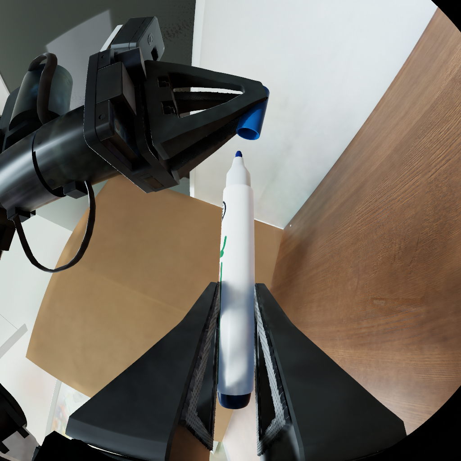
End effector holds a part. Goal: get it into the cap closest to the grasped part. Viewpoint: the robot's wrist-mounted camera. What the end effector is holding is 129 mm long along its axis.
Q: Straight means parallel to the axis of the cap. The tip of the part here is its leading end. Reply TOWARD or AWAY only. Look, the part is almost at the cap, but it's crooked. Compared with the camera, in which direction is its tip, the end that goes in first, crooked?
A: AWAY
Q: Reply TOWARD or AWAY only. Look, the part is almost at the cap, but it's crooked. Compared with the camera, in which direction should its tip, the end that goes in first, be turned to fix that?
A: TOWARD
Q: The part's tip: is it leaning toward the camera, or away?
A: away
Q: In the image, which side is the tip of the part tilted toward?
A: Left
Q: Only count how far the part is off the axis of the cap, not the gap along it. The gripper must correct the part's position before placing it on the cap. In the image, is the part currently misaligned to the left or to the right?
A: To the left
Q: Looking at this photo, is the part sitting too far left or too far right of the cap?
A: It's sitting too far left.
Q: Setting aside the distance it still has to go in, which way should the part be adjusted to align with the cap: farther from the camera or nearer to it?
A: Farther
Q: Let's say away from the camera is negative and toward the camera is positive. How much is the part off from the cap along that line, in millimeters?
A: +8.1 mm
